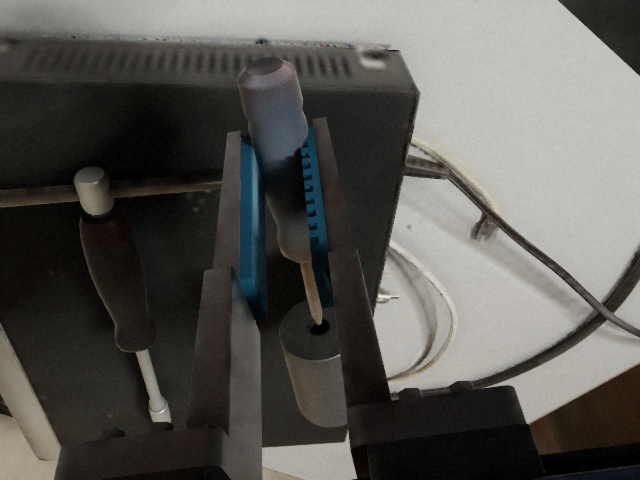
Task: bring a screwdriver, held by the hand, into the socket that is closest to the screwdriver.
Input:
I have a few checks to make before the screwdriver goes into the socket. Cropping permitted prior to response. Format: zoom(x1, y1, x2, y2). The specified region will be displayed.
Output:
zoom(270, 270, 370, 370)
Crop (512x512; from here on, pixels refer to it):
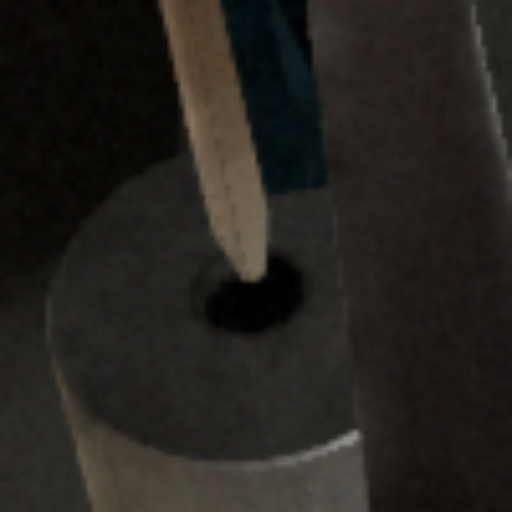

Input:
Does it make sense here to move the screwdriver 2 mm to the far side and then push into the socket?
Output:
Yes. It's already straight, so go ahead.

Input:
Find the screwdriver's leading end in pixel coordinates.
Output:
(251, 274)

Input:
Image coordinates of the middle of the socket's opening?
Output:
(250, 291)

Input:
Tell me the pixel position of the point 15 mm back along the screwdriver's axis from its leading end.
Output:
(221, 137)

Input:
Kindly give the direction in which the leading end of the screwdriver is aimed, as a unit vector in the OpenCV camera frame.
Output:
[0.13, 0.71, 0.69]

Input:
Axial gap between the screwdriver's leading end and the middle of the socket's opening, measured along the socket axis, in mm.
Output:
5 mm

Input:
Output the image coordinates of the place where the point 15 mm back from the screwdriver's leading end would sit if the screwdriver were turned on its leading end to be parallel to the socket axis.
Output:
(224, 132)

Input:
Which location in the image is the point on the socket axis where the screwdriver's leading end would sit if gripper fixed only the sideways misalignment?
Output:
(242, 250)
